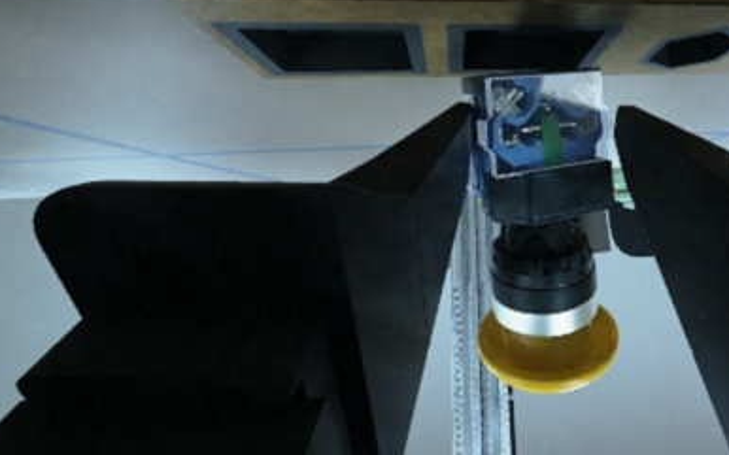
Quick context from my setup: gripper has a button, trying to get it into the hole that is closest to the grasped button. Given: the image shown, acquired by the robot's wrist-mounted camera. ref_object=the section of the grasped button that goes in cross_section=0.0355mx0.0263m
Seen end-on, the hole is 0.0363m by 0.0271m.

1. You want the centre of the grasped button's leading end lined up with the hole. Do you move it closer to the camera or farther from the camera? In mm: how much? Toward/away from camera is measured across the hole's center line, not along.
0 mm
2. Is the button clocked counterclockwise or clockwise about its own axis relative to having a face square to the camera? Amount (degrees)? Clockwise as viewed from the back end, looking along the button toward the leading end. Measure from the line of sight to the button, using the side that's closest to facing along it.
Clockwise, 23 degrees
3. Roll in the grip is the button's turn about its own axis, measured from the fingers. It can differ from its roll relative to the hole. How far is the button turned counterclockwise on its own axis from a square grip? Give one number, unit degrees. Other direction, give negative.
-19
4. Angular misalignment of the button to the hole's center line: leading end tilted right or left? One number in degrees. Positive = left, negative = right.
-1
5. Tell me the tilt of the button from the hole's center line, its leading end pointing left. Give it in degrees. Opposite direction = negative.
-1
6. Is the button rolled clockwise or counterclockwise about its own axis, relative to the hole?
Clockwise
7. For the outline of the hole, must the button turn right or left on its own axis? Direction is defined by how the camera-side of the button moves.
Left
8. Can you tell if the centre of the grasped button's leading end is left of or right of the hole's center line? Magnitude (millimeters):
Left, 1 mm
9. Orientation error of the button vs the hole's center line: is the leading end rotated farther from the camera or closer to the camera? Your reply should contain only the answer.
Closer
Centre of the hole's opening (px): (528, 52)
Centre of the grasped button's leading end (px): (527, 72)
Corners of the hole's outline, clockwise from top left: (464, 30), (606, 30), (575, 69), (462, 70)
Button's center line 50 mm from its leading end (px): (540, 251)
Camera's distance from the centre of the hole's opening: 11.2 cm
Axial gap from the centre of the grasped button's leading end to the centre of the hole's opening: 6 mm
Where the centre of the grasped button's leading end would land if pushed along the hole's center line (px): (525, 52)
